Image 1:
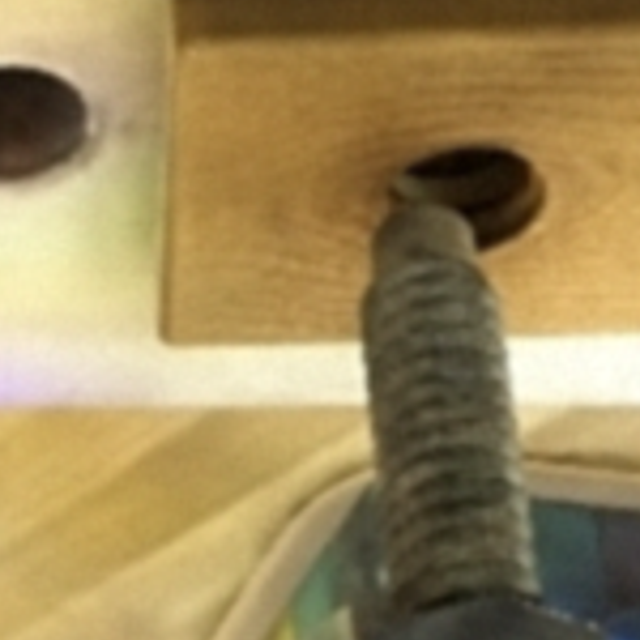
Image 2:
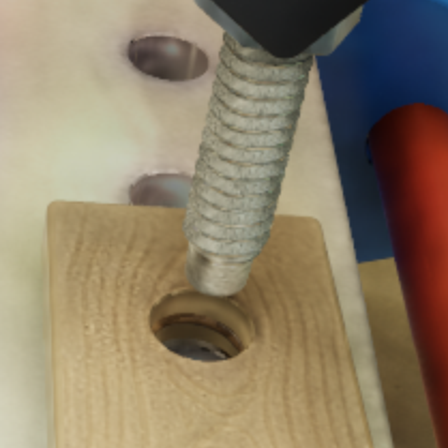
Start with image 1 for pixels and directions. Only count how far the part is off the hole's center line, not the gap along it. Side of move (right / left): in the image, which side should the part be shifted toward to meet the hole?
Right

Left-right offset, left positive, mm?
3.8 mm

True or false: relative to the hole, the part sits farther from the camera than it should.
False

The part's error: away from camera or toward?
Toward the camera.

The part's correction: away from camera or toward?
Away from the camera.
